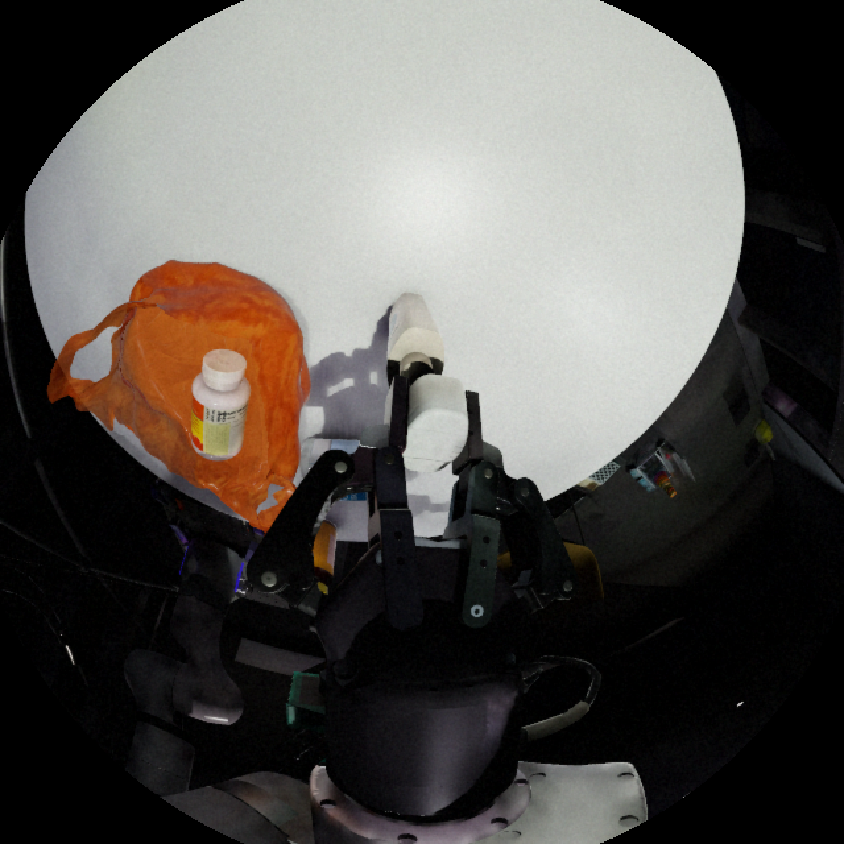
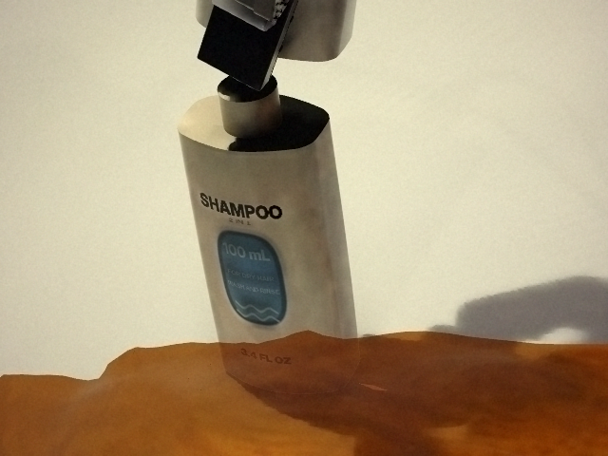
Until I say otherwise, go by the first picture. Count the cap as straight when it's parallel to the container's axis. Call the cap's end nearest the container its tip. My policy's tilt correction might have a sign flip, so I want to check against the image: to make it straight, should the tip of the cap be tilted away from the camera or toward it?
The tip should be tilted away from the camera.

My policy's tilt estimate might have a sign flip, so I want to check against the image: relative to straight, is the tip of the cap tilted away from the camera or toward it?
The tip is tilted toward the camera.

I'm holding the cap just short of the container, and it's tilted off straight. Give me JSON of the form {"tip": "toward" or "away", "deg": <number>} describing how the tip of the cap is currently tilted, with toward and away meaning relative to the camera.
{"tip": "toward", "deg": 12}

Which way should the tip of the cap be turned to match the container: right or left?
Left

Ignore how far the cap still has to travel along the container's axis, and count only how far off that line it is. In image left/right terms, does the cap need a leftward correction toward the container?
Yes

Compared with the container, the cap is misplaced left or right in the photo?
Right

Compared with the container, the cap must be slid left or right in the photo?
Left

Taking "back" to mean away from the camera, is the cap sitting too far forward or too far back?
too far back

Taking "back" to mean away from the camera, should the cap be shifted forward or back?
forward
